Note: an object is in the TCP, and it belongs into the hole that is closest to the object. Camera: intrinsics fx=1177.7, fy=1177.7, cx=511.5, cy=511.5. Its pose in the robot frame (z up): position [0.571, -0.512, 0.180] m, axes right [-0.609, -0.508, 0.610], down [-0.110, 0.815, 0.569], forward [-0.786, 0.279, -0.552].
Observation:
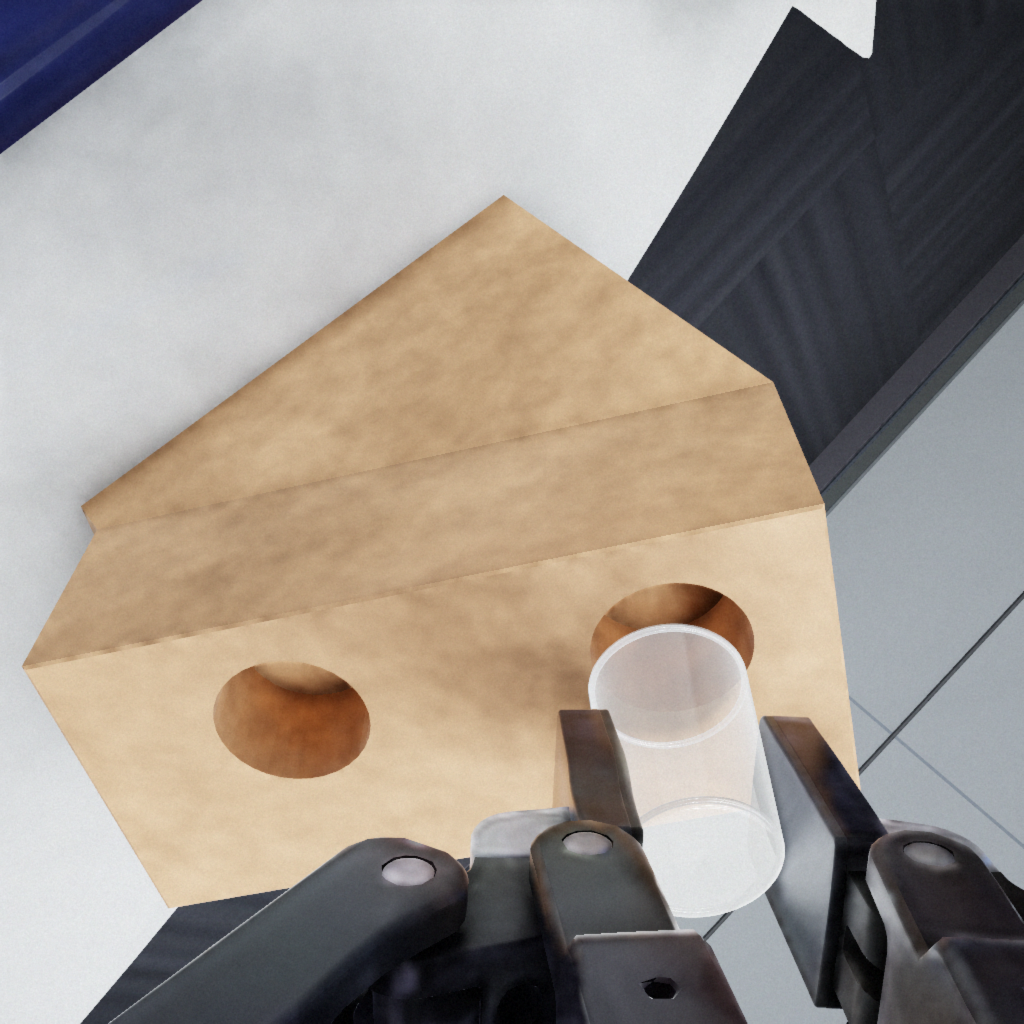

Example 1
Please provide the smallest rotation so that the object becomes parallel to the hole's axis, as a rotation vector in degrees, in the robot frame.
[0, 0, 0]
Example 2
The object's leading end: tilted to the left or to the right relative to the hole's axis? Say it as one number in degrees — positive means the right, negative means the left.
-0.7
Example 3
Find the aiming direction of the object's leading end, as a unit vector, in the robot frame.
[-0.60, -0.19, -0.77]
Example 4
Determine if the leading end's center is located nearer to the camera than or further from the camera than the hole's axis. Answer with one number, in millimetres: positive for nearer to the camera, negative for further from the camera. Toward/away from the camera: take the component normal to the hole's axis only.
-5
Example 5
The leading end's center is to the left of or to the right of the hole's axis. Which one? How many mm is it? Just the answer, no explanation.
Left, 2 mm
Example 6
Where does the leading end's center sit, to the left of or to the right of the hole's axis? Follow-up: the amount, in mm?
Left, 2 mm
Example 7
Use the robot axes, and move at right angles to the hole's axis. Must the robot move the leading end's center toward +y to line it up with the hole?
No
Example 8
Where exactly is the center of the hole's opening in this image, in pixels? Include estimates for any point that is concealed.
[671, 649]
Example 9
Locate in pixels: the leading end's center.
[667, 686]
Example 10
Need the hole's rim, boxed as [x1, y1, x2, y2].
[589, 583, 753, 711]
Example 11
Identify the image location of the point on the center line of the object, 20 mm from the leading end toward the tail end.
[685, 782]
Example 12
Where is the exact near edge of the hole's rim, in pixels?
[660, 584]
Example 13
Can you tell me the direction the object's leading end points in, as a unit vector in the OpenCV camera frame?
[-0.01, -0.53, 0.85]
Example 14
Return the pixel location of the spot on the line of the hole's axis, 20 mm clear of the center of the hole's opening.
[688, 742]
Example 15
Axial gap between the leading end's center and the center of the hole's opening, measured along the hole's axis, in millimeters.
2 mm
